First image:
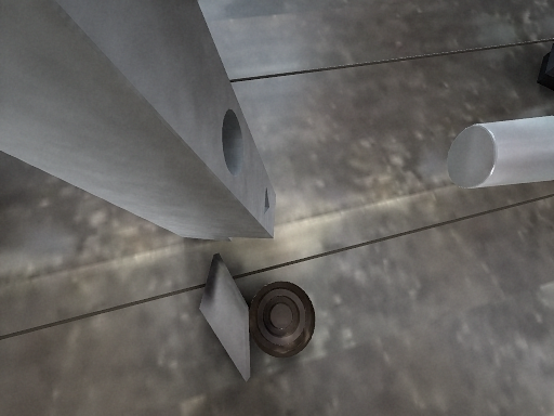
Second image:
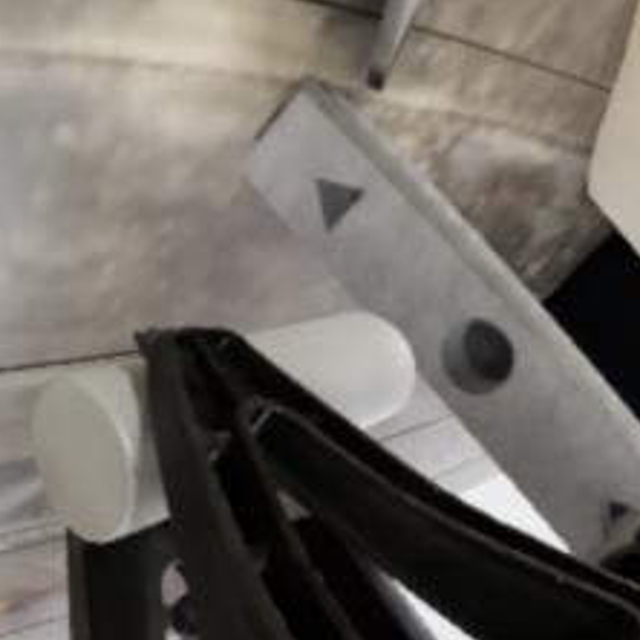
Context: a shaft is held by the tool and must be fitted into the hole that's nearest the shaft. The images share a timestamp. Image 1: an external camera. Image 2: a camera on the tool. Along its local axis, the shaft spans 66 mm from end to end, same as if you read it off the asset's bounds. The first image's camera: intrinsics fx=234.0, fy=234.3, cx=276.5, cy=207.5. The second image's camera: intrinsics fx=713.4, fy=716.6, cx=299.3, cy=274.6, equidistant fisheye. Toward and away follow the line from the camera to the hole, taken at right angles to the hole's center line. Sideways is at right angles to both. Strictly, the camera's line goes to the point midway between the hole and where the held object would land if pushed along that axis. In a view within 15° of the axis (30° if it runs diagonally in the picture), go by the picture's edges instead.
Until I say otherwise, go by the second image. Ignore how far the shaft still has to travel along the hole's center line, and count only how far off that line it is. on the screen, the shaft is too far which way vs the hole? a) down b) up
b
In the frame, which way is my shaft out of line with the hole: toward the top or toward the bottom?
top
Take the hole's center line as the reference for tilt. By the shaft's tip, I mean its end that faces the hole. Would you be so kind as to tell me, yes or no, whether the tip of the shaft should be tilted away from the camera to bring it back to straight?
Yes
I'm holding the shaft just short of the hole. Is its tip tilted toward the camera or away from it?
Toward the camera.
